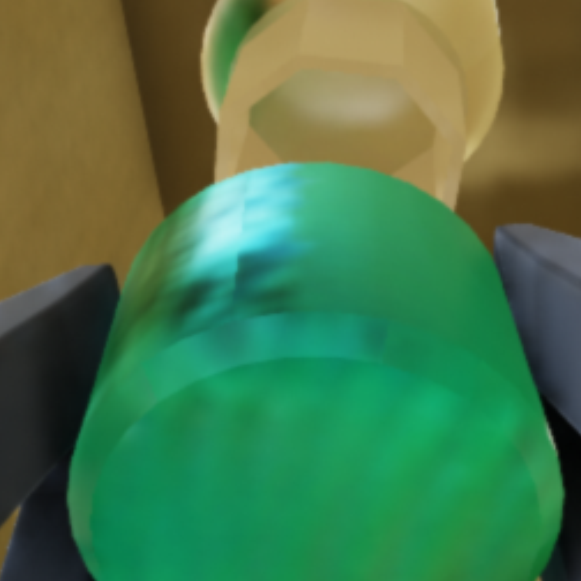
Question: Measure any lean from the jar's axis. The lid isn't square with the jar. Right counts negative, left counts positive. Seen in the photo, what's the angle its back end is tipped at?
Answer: -5.2°
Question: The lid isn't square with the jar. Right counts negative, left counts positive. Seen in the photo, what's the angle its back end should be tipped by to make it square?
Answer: 5.2°
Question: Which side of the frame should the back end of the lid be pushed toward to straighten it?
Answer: Left
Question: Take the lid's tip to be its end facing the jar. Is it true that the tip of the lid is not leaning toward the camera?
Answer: Yes
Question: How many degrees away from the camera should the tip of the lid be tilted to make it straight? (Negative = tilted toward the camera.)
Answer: -2.1°
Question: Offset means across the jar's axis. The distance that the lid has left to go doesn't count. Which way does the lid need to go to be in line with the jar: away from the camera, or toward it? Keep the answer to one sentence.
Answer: It needs to go toward the camera.
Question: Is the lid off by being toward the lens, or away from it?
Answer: Away from the lens, 2 mm.
